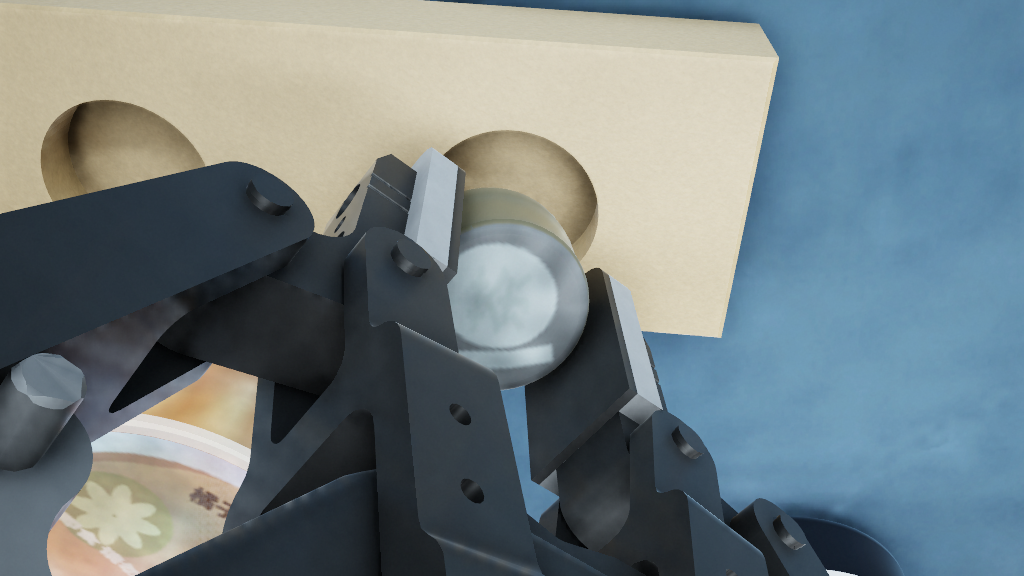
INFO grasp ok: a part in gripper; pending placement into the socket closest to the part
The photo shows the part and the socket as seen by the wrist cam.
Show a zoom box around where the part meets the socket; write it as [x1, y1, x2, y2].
[330, 0, 740, 410]
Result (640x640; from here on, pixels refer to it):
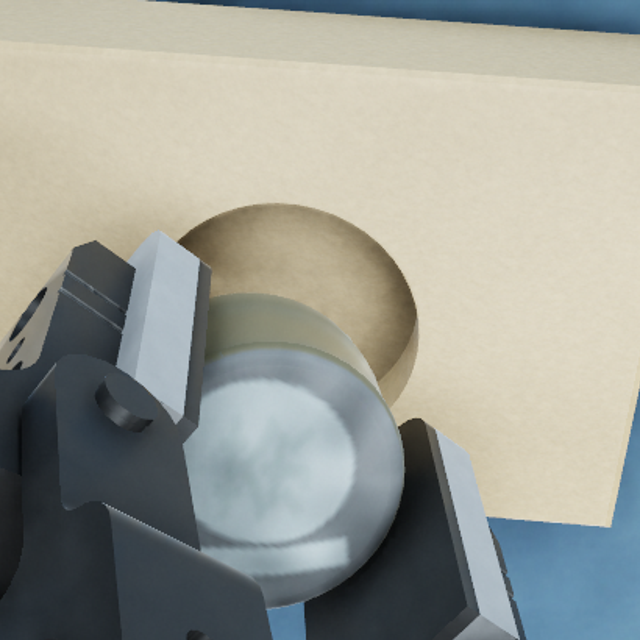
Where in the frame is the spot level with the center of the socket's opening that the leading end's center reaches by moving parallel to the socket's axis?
(261, 337)
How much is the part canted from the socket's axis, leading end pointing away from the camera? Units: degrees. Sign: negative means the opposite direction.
12
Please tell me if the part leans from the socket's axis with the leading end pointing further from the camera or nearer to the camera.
further
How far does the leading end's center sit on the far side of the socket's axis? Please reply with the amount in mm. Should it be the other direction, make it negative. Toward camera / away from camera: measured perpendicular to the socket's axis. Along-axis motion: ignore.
1.0
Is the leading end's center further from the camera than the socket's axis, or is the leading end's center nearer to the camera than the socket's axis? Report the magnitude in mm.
1.0 mm further
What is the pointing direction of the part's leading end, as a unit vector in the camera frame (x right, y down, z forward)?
[-0.16, -0.36, 0.92]
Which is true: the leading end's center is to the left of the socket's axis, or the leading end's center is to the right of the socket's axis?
left
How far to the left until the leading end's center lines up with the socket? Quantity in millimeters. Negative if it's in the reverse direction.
-2.2
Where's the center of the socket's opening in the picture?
(279, 334)
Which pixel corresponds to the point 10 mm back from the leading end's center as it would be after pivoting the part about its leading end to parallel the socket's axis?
(234, 472)
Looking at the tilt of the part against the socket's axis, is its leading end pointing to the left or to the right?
left
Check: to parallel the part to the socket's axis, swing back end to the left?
yes
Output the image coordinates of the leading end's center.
(243, 424)
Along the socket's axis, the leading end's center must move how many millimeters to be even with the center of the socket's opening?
21.7 mm
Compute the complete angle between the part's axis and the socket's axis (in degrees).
17
